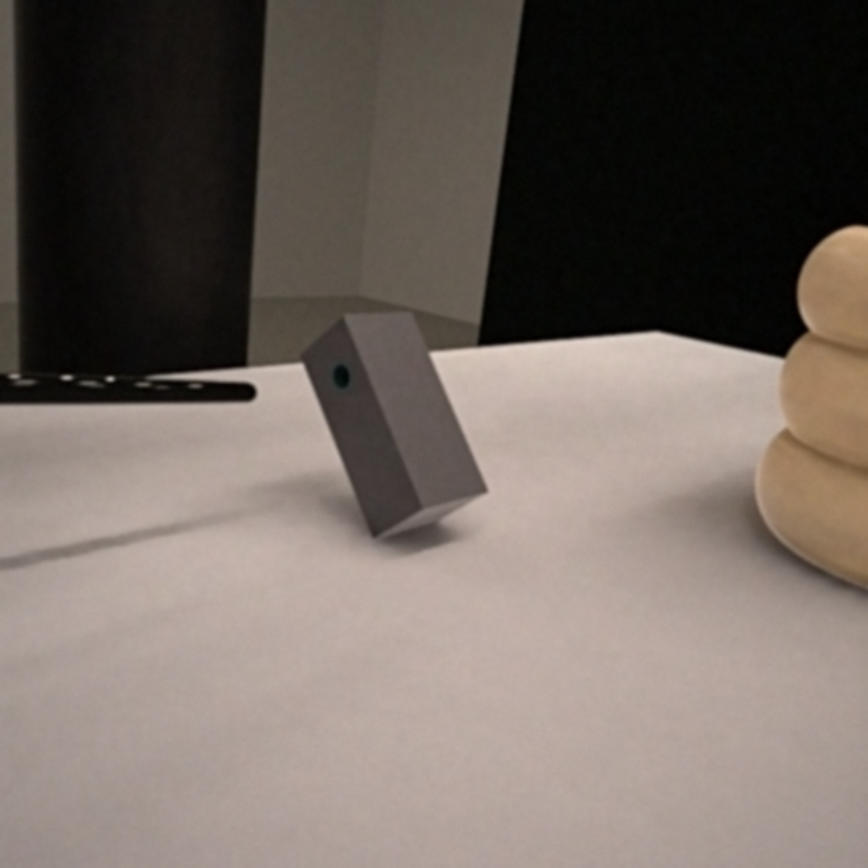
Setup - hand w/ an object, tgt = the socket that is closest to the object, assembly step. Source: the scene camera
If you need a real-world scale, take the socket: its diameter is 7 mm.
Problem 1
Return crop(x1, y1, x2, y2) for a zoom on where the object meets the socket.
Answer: crop(140, 290, 420, 570)
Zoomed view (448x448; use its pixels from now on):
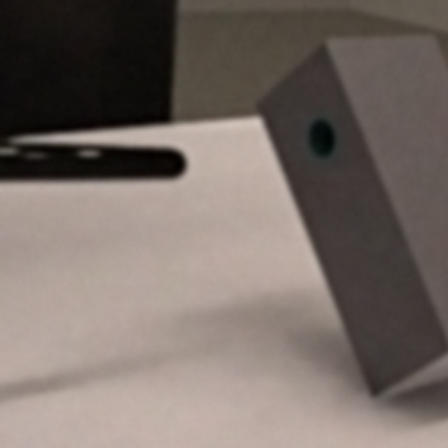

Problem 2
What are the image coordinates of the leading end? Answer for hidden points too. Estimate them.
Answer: [184, 164]

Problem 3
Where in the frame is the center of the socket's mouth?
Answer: [321, 138]

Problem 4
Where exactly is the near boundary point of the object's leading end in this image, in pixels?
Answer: [193, 163]

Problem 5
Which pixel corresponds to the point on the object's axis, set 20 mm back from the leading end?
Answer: [78, 162]

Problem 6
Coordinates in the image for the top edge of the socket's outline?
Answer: [319, 118]

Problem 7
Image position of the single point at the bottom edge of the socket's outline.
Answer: [324, 158]

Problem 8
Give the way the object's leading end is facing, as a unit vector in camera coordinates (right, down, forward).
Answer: [0.67, -0.02, 0.75]

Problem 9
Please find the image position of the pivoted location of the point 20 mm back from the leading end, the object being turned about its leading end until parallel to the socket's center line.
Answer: [77, 176]

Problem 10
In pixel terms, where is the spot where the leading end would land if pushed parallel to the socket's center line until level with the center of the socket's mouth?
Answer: [312, 150]

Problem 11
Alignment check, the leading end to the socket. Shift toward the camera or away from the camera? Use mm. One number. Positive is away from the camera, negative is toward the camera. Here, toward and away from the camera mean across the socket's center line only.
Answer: -2.8

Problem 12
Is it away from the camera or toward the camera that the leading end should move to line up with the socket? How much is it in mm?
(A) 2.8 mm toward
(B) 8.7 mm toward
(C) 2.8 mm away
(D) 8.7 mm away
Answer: A

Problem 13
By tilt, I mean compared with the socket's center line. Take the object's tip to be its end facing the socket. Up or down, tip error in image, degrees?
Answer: Down 6°

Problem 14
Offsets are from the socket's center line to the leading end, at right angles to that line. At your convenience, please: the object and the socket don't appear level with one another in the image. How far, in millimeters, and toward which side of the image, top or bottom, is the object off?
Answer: Toward the bottom, 1.8 mm
